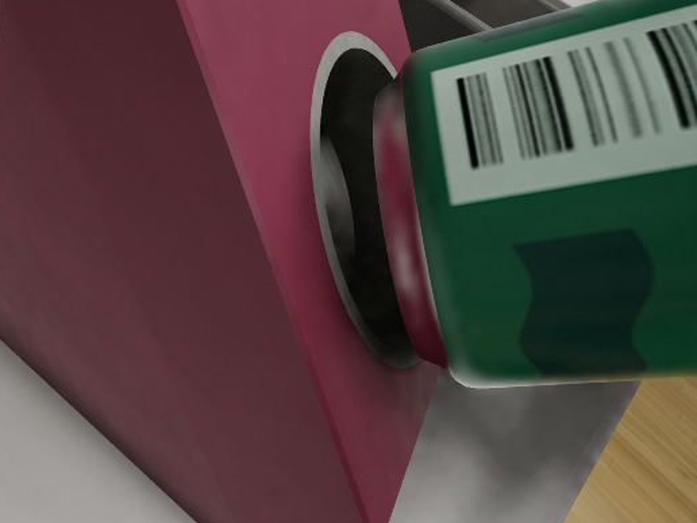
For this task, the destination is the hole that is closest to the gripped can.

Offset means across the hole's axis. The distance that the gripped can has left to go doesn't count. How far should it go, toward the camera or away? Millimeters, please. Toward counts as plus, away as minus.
-11.7 mm

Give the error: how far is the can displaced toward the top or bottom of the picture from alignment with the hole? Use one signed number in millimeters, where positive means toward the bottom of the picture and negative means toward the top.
+5.3 mm

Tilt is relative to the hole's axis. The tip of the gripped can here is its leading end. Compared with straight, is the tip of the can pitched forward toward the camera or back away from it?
The tip is pitched forward toward the camera.

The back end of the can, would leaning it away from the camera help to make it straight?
No
